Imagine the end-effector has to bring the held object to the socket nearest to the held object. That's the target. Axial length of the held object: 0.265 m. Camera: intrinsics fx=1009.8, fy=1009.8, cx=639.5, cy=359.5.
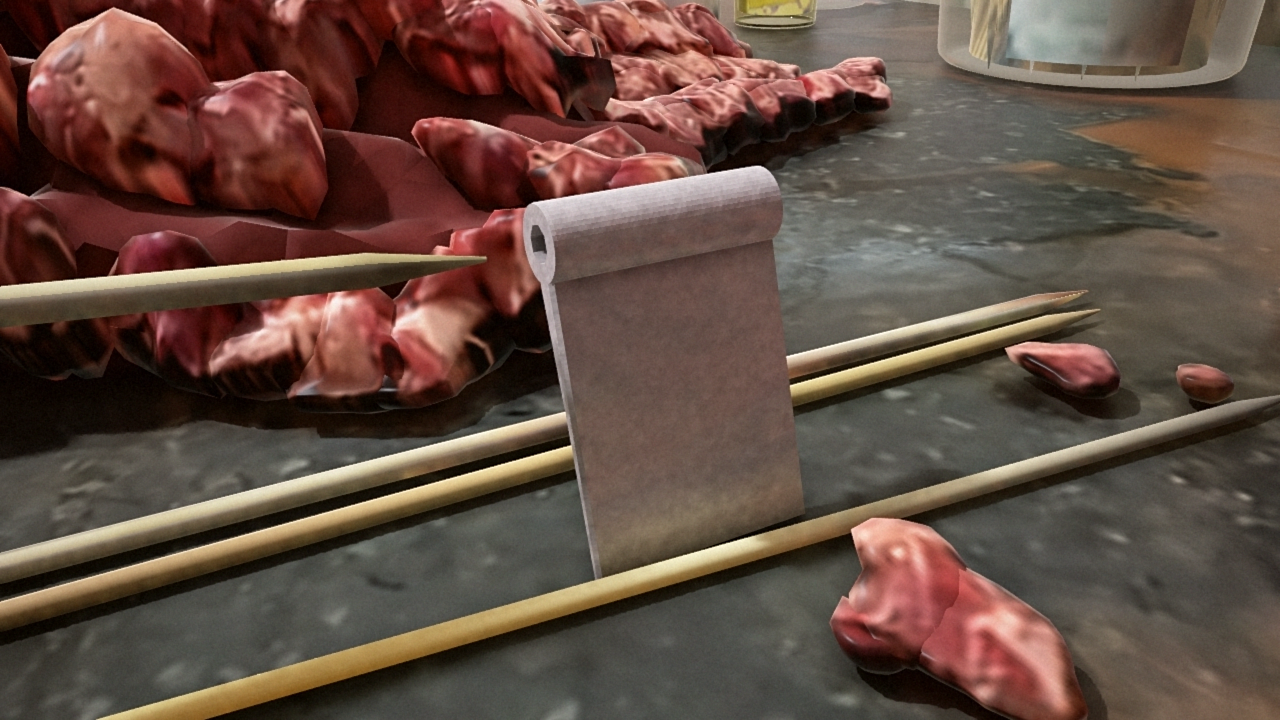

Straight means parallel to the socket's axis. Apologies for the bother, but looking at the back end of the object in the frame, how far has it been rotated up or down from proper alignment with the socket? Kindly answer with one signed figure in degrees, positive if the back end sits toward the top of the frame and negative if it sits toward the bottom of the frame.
+5°
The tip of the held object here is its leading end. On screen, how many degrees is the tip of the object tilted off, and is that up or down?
5°, down
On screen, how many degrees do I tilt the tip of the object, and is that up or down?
5°, up
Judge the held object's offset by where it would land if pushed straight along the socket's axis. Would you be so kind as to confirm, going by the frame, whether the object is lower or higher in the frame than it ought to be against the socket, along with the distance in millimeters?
Lower, 0.7 mm
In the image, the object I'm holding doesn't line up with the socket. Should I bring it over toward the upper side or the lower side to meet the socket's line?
upper
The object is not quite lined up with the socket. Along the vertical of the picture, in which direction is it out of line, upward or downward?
Downward
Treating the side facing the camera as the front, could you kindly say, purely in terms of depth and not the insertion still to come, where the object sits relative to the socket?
Behind it
